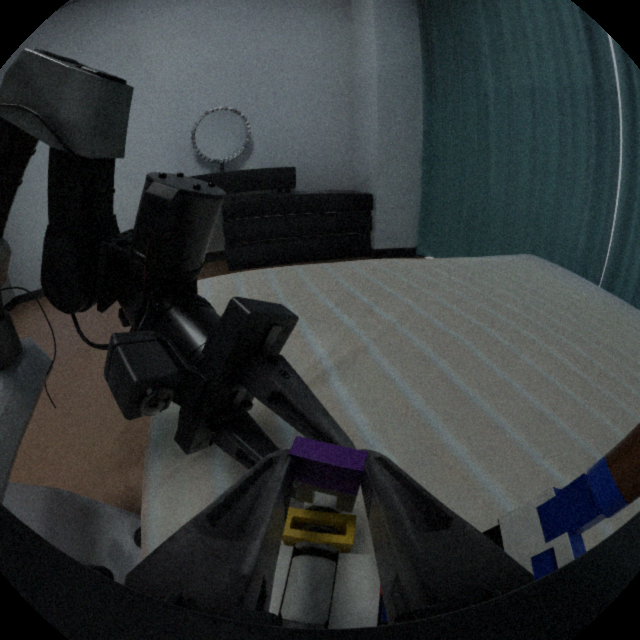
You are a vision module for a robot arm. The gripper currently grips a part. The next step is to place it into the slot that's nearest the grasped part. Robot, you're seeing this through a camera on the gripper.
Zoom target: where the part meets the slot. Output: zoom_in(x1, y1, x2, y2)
zoom_in(280, 440, 410, 570)
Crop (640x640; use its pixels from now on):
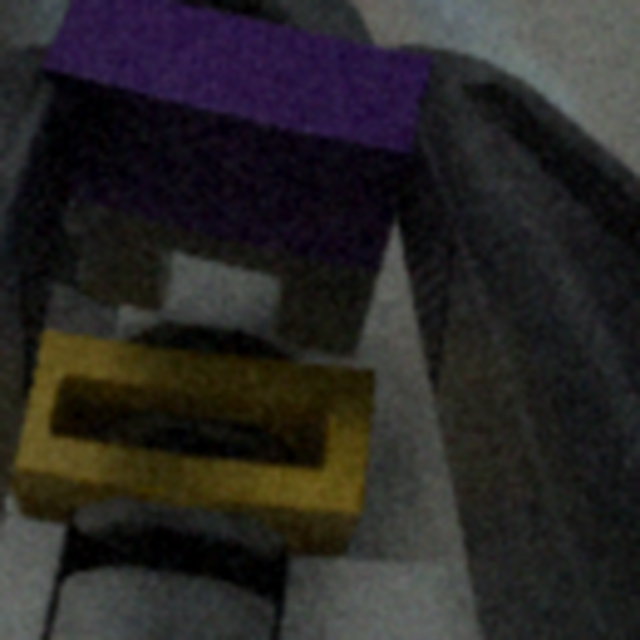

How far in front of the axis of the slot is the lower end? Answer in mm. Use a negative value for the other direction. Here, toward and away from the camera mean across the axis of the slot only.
-7

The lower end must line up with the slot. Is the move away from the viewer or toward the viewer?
Toward

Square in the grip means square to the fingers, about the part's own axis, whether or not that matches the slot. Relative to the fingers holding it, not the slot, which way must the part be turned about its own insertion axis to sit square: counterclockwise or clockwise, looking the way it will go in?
Counterclockwise

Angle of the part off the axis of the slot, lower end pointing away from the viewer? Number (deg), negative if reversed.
-0.1

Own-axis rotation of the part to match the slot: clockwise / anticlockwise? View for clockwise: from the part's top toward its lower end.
Anticlockwise
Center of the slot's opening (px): [190, 424]
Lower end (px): [221, 321]
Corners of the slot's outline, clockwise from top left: [61, 374], [332, 408], [325, 470], [48, 434]
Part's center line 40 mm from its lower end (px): [237, 85]
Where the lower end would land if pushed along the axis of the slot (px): [219, 359]
